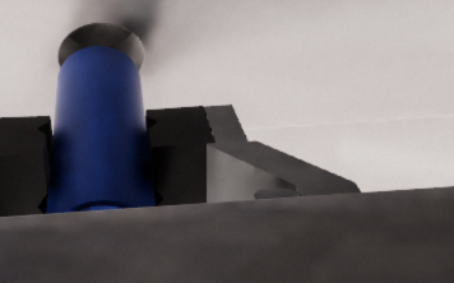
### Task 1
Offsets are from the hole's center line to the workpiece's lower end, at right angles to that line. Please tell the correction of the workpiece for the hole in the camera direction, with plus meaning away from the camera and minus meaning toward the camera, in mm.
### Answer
-1.5 mm
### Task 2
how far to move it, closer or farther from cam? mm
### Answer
closer, 1.5 mm
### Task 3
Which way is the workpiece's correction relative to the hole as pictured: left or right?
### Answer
Right
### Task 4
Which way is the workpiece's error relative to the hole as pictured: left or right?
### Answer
Left
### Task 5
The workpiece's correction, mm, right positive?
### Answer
0.8 mm
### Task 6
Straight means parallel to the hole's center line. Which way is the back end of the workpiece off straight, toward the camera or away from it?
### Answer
Toward the camera, by 13°.
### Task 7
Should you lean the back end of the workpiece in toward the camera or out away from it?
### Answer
away
